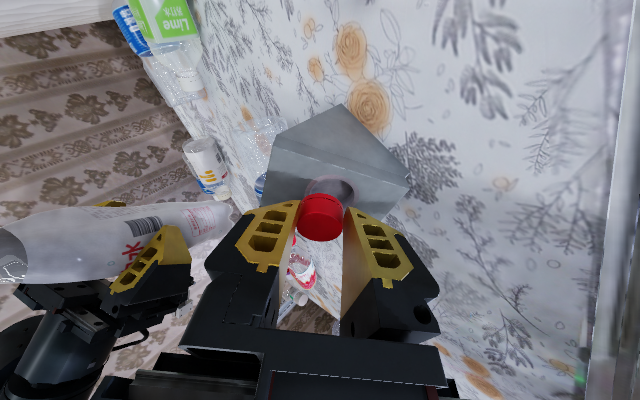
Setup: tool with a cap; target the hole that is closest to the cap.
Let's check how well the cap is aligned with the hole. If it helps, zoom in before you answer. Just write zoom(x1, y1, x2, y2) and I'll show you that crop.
zoom(270, 120, 400, 250)
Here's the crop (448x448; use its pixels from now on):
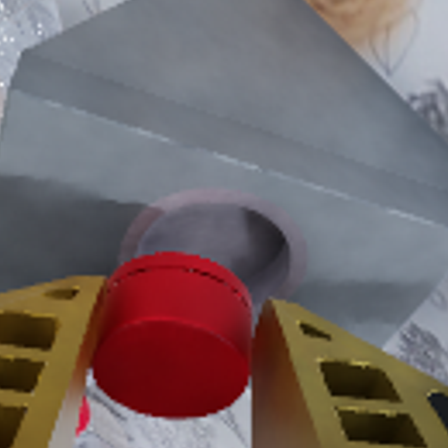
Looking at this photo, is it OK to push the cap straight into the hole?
Not yet. Tilt the cap's tail end 3° right, pivoting on its leading end. Shift the cap 7.2 mm right and 7.7 mm to the far side. Then push it straight in.
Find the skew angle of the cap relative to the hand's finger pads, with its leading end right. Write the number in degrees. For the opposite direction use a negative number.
+2
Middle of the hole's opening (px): (211,263)
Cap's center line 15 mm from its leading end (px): (168,367)
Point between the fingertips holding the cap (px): (180,306)
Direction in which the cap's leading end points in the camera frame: [0.10, -0.70, 0.71]
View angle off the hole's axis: 44°
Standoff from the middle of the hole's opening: 20.5 mm
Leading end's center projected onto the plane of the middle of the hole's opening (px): (179,236)
